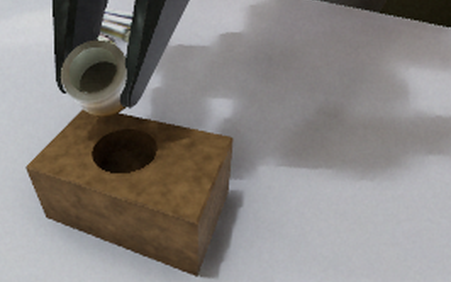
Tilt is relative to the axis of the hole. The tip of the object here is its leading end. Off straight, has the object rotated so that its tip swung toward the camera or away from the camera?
Away from the camera

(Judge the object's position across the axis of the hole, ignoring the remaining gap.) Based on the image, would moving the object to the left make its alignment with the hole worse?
Yes

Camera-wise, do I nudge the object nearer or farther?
nearer

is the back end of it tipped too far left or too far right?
left

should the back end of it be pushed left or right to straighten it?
right

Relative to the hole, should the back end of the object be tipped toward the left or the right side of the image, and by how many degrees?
Toward the right side, 12 degrees
